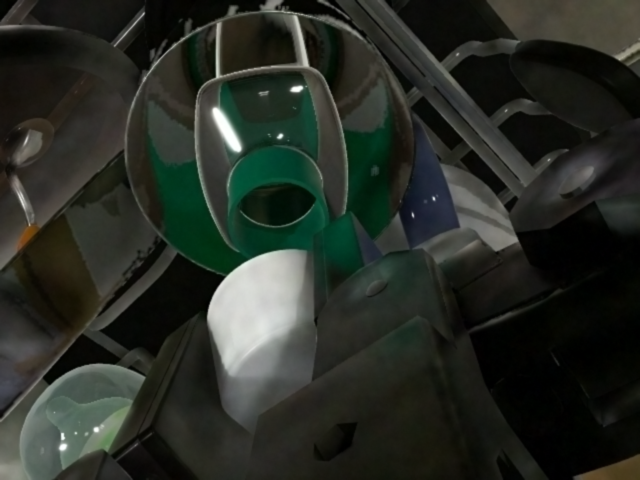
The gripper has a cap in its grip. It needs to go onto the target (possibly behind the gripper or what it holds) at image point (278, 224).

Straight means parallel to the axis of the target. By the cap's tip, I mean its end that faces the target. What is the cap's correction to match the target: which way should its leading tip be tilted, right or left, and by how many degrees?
Right, 8 degrees
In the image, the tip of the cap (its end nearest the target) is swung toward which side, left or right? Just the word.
left
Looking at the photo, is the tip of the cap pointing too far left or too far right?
It's pointing too far left.
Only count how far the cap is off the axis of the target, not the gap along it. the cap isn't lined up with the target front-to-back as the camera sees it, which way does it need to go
back, away from the camera
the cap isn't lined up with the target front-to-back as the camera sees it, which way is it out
forward, toward the camera
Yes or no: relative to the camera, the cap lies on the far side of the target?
No
